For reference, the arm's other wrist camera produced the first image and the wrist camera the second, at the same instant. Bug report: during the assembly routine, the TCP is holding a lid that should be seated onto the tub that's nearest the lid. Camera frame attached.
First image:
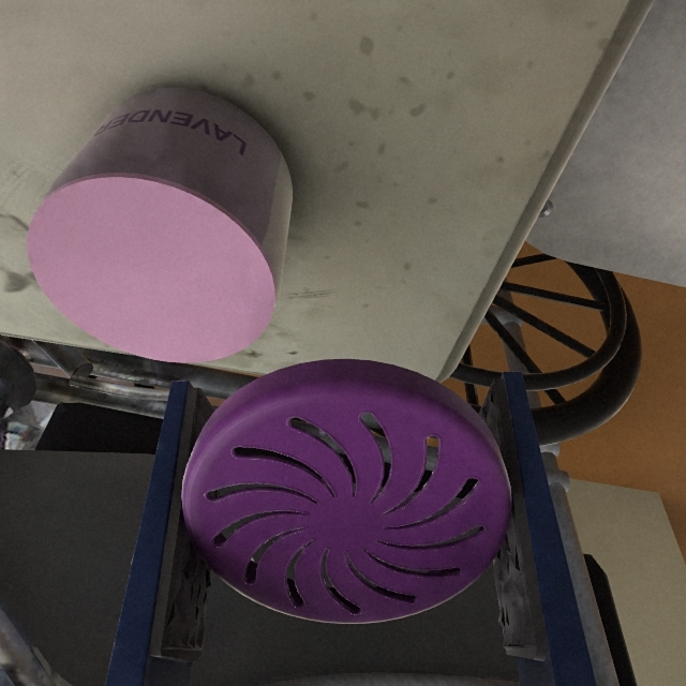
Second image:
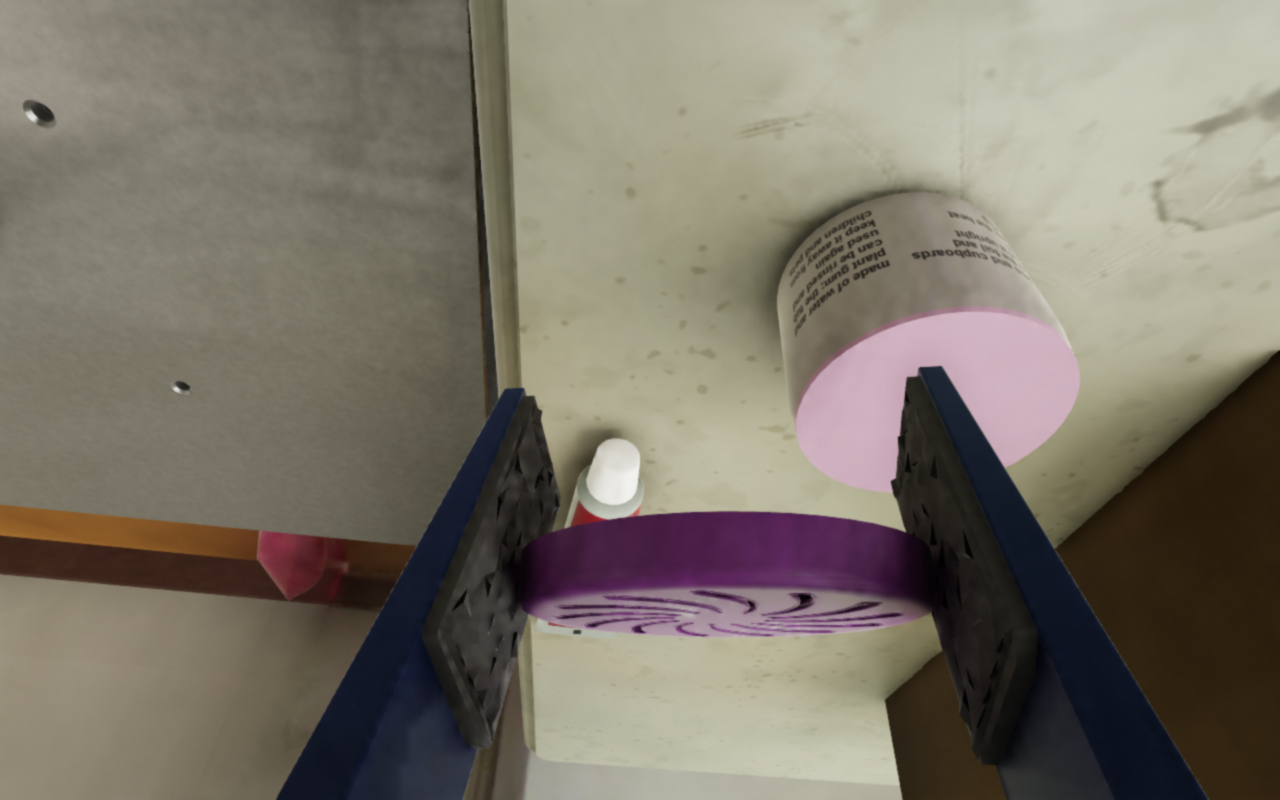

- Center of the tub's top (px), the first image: [155, 284]
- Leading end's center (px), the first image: [346, 492]
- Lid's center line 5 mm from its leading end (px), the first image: [345, 511]
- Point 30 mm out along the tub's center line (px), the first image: [114, 385]
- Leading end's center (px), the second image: [719, 564]
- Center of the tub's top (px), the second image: [931, 415]
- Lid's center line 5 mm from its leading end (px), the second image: [720, 596]
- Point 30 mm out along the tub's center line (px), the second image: [973, 537]
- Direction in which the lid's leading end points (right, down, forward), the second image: [0.02, -0.91, 0.42]
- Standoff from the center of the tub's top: 4.3 cm
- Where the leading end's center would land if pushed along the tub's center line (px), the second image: [709, 372]
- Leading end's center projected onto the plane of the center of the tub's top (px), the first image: [352, 335]

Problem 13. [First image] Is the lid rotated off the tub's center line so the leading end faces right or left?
Right

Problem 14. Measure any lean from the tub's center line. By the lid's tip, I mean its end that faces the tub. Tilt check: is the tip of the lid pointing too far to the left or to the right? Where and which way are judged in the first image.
right

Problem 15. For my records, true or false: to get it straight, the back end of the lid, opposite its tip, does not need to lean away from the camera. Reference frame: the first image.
False

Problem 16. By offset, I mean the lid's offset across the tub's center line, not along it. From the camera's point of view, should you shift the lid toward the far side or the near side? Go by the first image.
The near side

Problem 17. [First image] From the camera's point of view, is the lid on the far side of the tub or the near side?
The far side

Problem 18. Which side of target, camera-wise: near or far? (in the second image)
Near.

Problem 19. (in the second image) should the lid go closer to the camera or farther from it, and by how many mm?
farther from the camera, 26 mm
